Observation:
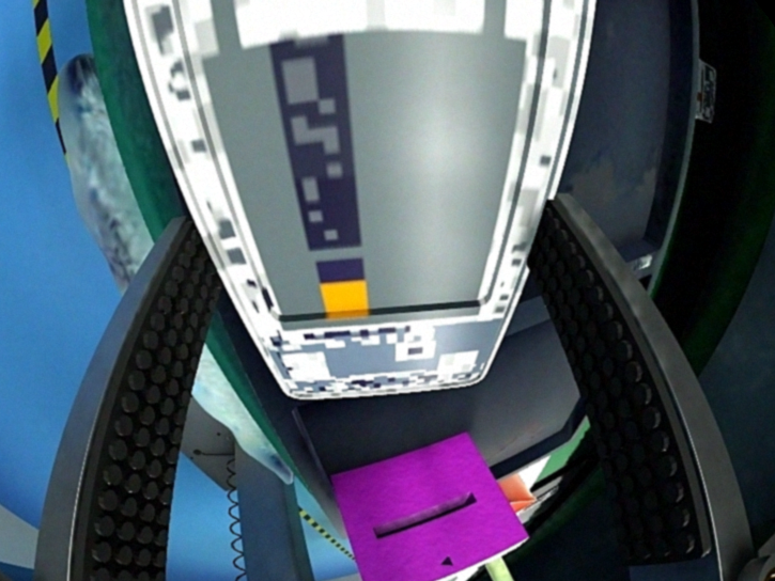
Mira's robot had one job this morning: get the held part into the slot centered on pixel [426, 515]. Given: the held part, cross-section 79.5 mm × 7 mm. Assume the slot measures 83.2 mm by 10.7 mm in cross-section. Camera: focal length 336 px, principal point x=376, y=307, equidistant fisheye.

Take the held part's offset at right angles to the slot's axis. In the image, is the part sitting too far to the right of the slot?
No
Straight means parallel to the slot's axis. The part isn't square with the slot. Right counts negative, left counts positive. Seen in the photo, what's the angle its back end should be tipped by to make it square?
2.6°
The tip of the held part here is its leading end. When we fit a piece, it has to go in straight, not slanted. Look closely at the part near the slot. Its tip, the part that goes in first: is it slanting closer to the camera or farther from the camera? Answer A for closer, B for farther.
B
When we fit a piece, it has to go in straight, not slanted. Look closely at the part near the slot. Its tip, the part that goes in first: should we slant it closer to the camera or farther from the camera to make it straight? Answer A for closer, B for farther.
A
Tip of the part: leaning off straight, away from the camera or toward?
Away
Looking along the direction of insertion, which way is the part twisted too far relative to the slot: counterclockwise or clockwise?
clockwise
